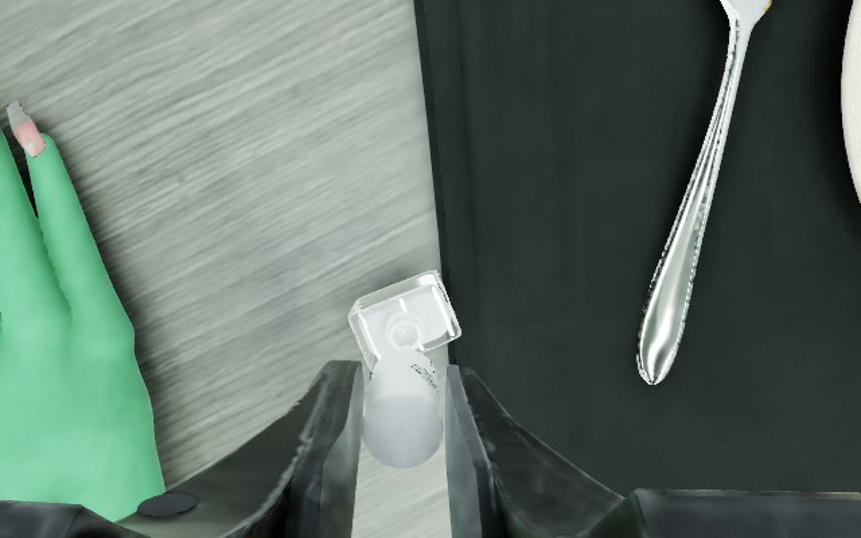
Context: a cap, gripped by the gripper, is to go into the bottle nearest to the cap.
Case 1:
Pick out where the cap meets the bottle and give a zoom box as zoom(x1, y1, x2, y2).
zoom(350, 290, 490, 430)
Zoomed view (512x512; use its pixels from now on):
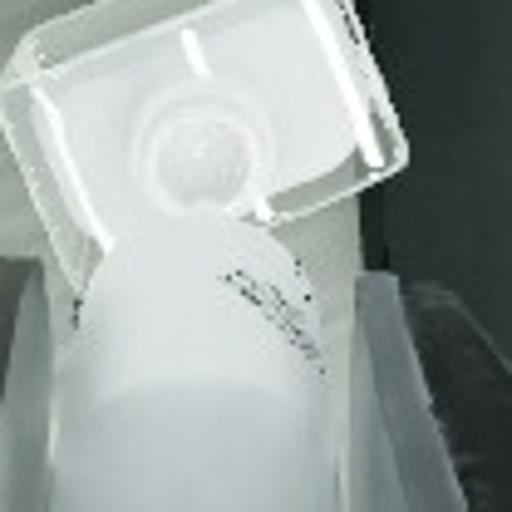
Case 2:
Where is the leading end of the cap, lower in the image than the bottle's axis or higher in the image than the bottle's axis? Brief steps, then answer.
Leading end at (202, 213), bottle at (203, 166)
Gap along the axis ≈ 7.2 mm
Pushed straight in, it lands at (201, 190)
Its miss has a component of 24.2 px toward the bottom of the picture
Scale that way ≈ 12.16 px/mm
Offset = 24.2 / 12.16 = 2.0 mm
So: lower
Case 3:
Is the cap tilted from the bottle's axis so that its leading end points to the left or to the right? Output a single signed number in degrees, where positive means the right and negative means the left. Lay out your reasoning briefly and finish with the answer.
Leading end at (202, 213)
50 mm back along its center line: (195, 462)
If it were straight, that would be at (206, 441)
The difference has a component of 11.4 px to the left
At about 17.88 px/mm, that's 11.4 / 17.88 = 0.6 mm
Its back end leans asin(0.6 / 50) = 1° that way, so its leading end points to the right
So: 1
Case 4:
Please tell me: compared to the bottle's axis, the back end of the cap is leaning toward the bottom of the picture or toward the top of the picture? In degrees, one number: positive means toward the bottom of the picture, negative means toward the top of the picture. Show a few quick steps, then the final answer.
Leading end at (202, 213)
50 mm back along its center line: (195, 462)
If it were straight, that would be at (206, 441)
The difference has a component of 21.4 px toward the bottom of the picture
At about 17.18 px/mm, that's 21.4 / 17.18 = 1.2 mm
Its back end leans asin(1.2 / 50) = 1° that way, so its leading end points toward the top of the picture
So: 1
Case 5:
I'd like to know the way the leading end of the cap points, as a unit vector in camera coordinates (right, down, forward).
[-0.03, -0.15, 0.99]
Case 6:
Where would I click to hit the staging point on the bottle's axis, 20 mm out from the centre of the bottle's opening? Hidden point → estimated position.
(204, 231)
